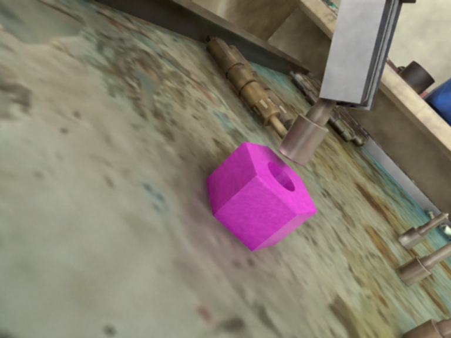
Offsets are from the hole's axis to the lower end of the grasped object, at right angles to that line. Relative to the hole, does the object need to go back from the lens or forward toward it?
Forward toward the lens, 9.8 mm.
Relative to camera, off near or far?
Far
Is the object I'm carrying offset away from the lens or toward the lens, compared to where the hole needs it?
It's offset away from the lens.
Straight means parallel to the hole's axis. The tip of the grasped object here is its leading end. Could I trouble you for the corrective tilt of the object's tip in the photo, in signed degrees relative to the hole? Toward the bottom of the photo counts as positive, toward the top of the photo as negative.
-15°
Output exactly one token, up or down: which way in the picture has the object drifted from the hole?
up
